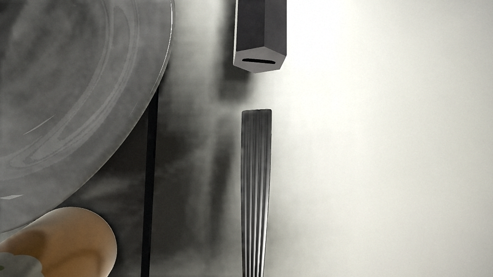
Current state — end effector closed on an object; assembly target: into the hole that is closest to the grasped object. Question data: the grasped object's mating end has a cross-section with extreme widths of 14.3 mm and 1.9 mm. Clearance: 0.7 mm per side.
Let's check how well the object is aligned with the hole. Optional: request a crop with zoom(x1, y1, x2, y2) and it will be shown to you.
zoom(140, 0, 380, 240)
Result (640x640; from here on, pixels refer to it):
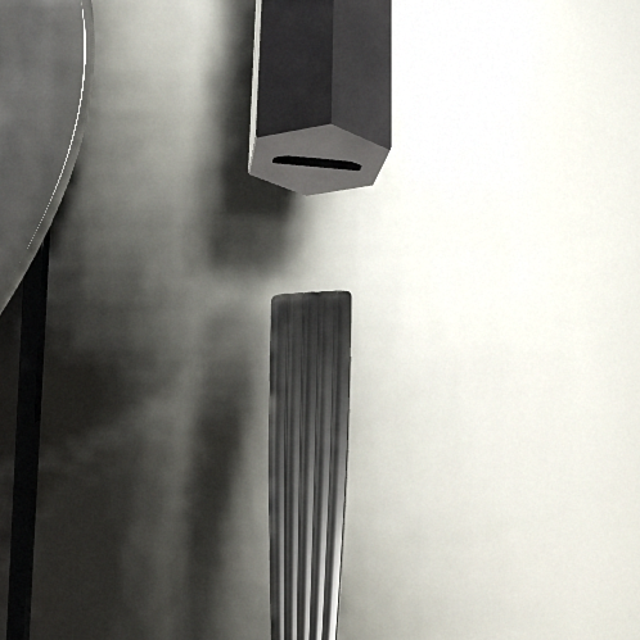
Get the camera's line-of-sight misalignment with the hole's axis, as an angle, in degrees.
62°
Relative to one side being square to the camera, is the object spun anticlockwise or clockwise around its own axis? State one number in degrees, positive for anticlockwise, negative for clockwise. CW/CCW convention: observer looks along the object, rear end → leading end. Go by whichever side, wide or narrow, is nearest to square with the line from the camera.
+11
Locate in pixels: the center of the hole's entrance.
(317, 162)
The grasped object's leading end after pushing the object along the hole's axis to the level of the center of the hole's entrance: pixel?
(314, 179)
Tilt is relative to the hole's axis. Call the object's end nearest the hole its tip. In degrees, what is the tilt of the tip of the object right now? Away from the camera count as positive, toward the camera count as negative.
+2°
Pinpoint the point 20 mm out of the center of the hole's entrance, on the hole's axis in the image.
(315, 269)
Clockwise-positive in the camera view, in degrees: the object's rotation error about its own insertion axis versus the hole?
-19°
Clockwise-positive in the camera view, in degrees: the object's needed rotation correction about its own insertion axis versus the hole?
19°
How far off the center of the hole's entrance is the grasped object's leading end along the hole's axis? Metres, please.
0.022 m
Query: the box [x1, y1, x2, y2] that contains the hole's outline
[272, 155, 361, 170]
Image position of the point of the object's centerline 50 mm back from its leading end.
(305, 584)
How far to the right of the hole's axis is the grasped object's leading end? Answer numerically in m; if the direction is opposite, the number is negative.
-0.001
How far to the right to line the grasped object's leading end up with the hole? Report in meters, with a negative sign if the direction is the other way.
+0.001
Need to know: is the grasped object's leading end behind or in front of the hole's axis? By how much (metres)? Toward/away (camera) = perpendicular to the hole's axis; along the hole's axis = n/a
behind, 0.006 m
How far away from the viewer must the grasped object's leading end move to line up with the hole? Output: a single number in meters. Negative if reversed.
-0.006
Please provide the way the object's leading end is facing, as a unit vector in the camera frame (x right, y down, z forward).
[0.03, -0.95, 0.31]
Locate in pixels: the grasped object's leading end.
(311, 292)
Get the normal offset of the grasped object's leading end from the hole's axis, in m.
0.006 m
